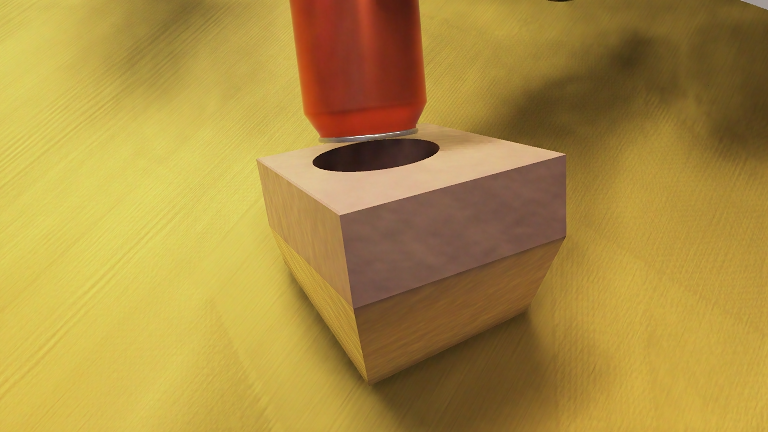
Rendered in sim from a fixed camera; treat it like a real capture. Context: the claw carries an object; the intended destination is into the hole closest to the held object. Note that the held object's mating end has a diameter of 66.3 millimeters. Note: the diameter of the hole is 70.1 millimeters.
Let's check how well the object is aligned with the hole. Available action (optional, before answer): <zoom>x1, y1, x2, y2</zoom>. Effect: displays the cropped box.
<zoom>260, 0, 530, 270</zoom>
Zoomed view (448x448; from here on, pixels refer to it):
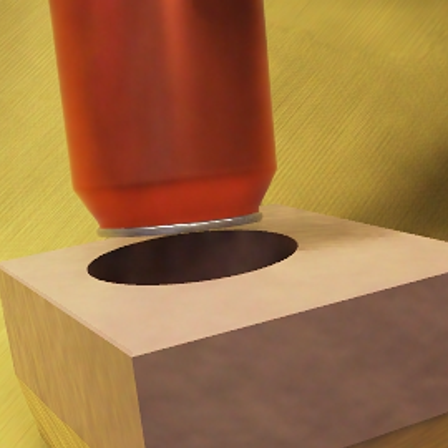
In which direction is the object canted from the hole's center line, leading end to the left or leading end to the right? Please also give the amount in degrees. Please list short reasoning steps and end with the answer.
Leading end at [180, 227]
50 mm back along its center line: [163, 69]
If it were straight, that would be at [160, 68]
The difference has a component of 2.7 px to the right
At about 3.21 px/mm, that's 2.7 / 3.21 = 0.8 mm
Its tail end leans asin(0.8 / 50) = 1° that way, so its leading end points to the left
Answer: 1° left
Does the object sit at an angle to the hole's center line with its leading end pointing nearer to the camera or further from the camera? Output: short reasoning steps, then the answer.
If it were straight, the object would be seen about 78° from end-on
It's seen about 87° from end-on
Its tail end leans 87 - 78 = 9° further from the camera, so its leading end points nearer to the camera
Answer: Nearer
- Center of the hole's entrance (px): [192, 254]
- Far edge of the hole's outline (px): [189, 232]
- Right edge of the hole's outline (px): [297, 242]
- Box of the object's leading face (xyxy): [97, 218, 262, 238]
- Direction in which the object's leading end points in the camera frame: [0.10, 0.97, 0.20]
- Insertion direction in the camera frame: [0.11, 0.93, 0.34]
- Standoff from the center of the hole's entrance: 9.8 mm
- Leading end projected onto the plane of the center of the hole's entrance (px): [183, 257]
